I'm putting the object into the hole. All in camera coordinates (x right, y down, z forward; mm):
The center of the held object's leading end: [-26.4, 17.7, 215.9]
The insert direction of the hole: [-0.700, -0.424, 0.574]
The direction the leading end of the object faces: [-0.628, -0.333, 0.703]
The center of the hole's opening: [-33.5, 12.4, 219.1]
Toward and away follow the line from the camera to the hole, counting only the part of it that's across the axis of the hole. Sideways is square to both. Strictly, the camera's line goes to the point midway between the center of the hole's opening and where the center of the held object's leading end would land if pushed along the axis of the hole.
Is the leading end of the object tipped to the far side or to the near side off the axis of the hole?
Far side
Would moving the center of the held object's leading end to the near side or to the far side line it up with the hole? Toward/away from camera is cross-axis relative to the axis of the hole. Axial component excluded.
Near side
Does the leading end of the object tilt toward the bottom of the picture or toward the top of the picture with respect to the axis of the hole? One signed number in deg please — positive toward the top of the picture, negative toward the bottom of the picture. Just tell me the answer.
-1
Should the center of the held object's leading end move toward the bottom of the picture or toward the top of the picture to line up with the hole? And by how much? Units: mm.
0 mm
